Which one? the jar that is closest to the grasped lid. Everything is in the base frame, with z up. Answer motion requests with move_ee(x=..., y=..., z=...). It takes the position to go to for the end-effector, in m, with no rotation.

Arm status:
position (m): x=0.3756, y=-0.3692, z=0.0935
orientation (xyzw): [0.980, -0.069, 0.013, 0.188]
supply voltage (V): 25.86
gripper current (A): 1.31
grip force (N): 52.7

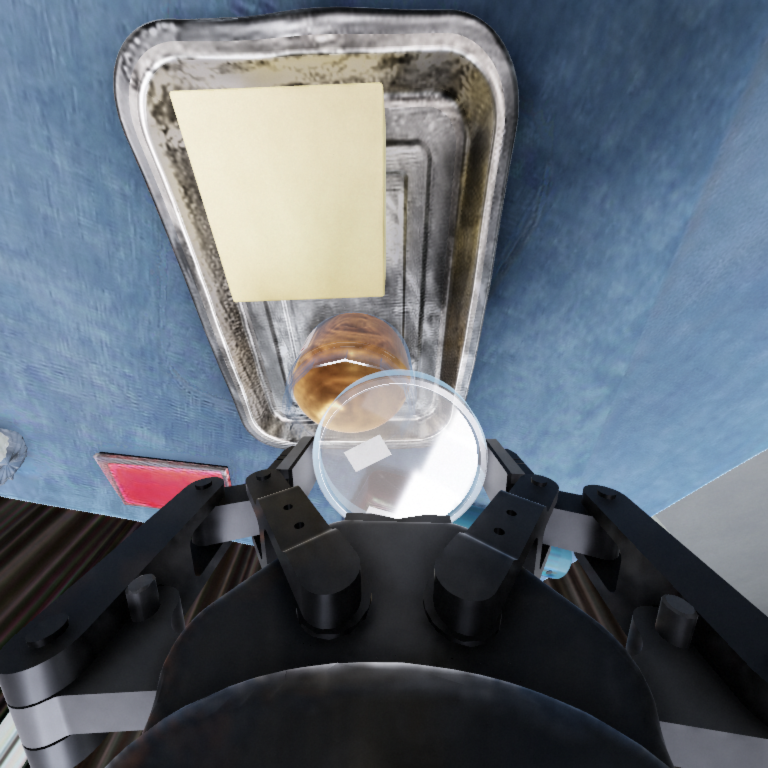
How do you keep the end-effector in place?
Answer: move_ee(x=0.3756, y=-0.3692, z=0.0935)
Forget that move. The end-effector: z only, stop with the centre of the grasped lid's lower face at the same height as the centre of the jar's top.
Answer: move_ee(x=0.3756, y=-0.3692, z=0.0668)
